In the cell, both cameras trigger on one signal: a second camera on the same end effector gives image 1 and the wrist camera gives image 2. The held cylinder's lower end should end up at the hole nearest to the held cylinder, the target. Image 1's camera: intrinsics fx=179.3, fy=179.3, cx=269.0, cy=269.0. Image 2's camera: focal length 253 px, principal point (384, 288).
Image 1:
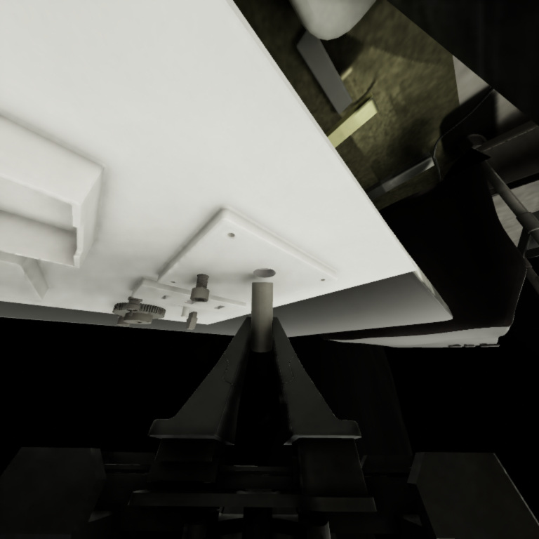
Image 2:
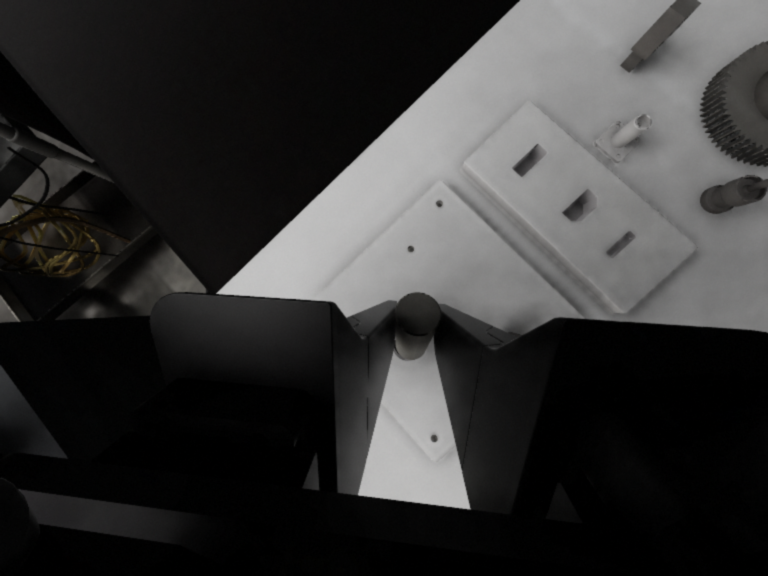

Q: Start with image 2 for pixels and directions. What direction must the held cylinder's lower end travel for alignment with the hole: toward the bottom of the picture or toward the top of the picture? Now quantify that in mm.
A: down, 1.5 mm

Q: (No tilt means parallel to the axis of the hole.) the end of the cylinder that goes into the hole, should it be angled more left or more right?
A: right

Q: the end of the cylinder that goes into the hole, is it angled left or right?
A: left

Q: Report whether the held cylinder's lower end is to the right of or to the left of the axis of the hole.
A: right

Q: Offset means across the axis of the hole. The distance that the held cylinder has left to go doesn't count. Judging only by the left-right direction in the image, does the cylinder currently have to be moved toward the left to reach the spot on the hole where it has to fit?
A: Yes

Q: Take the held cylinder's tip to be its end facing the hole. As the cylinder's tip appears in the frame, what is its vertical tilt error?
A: Tip tilted down

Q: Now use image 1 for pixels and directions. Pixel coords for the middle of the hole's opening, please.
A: (264, 273)

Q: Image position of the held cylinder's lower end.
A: (262, 282)

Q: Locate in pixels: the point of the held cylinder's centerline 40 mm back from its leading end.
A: (261, 336)

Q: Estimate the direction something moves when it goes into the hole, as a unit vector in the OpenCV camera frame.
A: [-0.01, -0.90, 0.44]

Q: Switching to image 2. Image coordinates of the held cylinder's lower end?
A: (411, 344)

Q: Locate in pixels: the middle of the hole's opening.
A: (408, 344)

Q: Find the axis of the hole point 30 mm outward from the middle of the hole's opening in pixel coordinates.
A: (408, 356)

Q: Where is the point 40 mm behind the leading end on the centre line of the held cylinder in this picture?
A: (416, 321)

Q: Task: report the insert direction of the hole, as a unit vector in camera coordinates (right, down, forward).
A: [0.09, 0.06, 0.99]

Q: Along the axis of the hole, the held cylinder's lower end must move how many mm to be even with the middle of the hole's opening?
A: 6.9 mm

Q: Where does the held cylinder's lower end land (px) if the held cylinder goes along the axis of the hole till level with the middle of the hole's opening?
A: (410, 342)

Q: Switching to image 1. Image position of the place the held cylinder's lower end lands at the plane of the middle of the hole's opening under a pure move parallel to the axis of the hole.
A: (262, 274)
